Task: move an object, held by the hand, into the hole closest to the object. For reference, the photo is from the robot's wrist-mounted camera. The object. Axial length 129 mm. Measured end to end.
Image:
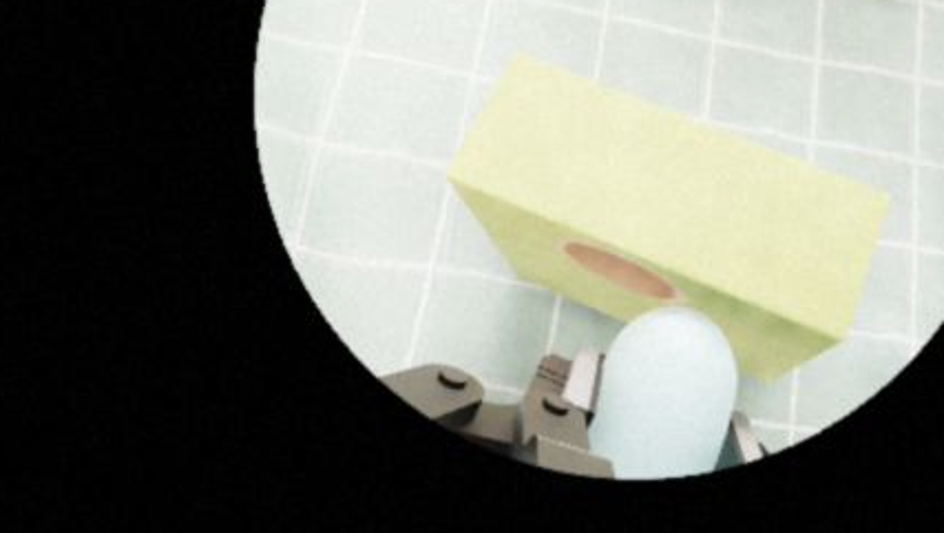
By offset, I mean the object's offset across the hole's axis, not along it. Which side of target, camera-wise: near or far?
Near.
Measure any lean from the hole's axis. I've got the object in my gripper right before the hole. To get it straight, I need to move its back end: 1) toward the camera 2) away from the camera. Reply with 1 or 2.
2
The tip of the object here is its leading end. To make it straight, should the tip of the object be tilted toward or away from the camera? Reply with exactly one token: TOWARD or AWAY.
TOWARD
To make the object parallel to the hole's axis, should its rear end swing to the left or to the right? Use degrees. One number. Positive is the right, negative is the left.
-2
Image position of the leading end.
(693, 311)
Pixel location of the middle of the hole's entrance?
(619, 271)
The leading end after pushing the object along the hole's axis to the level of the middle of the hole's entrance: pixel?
(699, 296)
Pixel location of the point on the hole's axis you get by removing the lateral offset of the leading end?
(613, 286)
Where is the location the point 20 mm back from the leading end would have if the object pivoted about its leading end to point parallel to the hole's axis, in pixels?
(661, 391)
